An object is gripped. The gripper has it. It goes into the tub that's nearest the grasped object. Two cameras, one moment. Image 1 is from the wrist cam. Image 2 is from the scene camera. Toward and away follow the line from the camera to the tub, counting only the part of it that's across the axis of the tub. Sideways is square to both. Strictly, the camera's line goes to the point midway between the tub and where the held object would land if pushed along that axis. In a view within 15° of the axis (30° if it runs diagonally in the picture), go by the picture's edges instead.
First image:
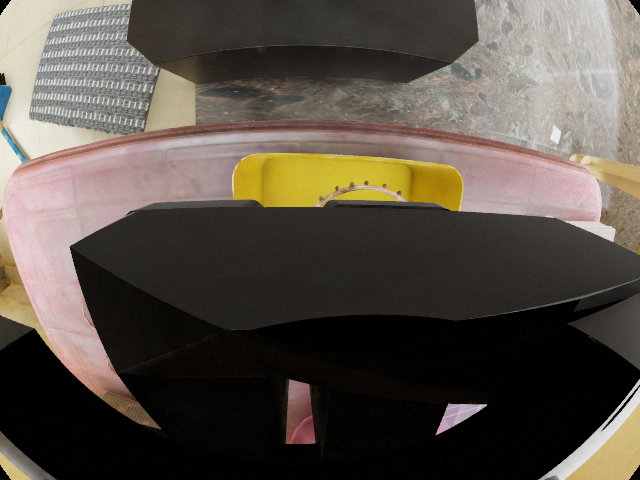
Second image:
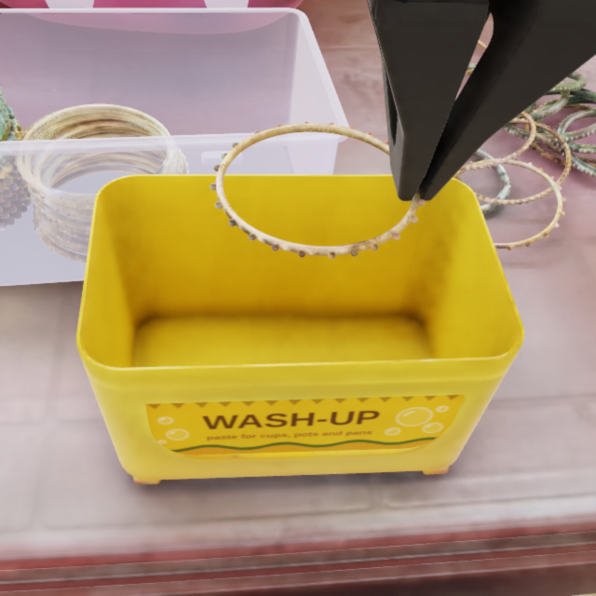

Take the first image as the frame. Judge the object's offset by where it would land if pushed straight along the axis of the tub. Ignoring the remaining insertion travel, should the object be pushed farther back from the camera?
Yes.
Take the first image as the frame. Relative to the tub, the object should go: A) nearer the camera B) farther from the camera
B
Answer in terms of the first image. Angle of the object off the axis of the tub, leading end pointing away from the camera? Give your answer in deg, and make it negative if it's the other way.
-1
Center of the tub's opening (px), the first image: [354, 234]
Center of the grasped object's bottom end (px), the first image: [360, 249]
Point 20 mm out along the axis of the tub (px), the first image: [362, 249]
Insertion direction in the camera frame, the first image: [-0.07, -0.36, 0.93]
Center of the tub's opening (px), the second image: [296, 260]
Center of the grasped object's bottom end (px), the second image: [317, 187]
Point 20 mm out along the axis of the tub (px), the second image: [300, 210]
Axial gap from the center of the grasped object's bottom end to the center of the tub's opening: 32.4 mm
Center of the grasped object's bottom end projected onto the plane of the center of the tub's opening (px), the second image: [310, 271]
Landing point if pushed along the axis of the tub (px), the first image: [347, 225]
